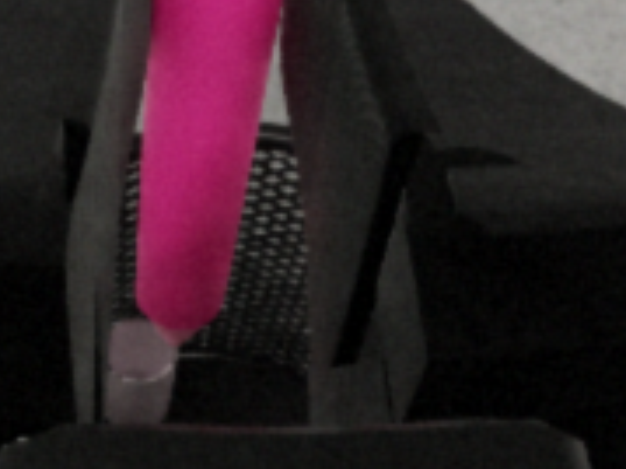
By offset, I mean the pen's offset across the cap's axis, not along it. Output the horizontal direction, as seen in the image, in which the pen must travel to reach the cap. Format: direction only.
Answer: left
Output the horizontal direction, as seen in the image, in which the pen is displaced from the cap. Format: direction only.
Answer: right
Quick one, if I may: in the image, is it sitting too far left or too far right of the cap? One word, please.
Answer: right
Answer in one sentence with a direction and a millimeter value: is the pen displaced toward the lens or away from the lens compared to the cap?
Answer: It is displaced 4.1 mm toward the lens.
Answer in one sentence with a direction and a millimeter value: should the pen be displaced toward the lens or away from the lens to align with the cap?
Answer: It should be displaced 4.1 mm away from the lens.
